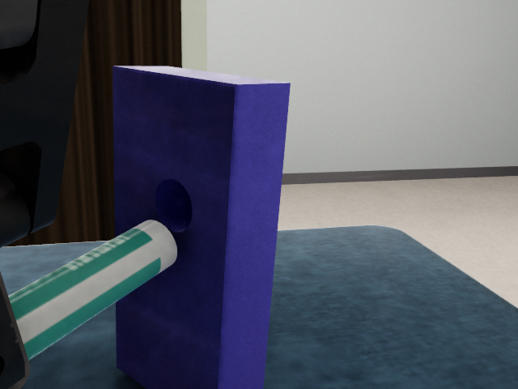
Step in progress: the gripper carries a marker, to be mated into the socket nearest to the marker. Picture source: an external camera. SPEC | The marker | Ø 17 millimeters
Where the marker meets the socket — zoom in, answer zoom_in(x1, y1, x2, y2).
zoom_in(0, 129, 260, 389)
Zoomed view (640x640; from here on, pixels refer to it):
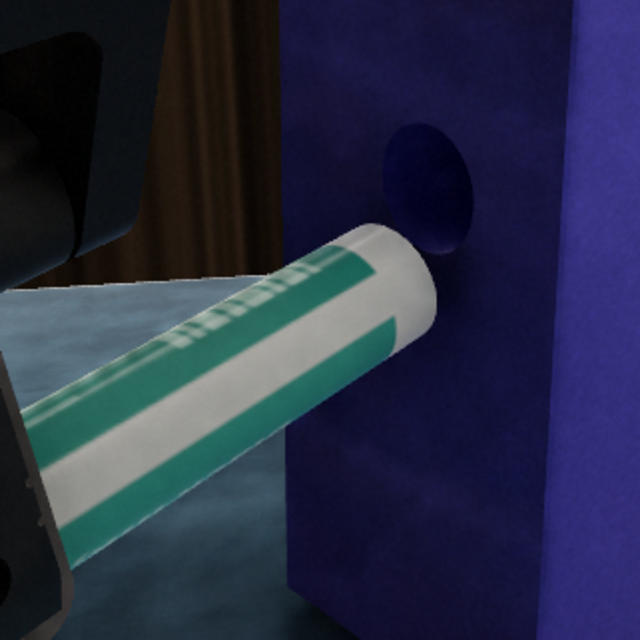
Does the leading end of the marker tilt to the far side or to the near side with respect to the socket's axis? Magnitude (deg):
Far side, 0.9°
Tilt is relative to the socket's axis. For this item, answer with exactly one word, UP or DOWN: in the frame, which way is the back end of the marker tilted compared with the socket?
DOWN
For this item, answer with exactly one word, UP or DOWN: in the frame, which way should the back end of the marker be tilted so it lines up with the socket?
UP
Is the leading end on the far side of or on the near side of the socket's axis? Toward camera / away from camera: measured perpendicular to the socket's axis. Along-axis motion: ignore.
Far side
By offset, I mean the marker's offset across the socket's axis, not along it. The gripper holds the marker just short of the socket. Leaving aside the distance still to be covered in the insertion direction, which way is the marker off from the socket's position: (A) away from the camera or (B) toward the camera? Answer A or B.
A
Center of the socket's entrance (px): (426, 188)
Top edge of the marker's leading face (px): (364, 223)
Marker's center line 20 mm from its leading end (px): (277, 348)
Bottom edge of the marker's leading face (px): (417, 336)
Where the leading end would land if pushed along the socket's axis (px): (428, 267)
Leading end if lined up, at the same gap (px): (388, 199)
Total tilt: 10.2°
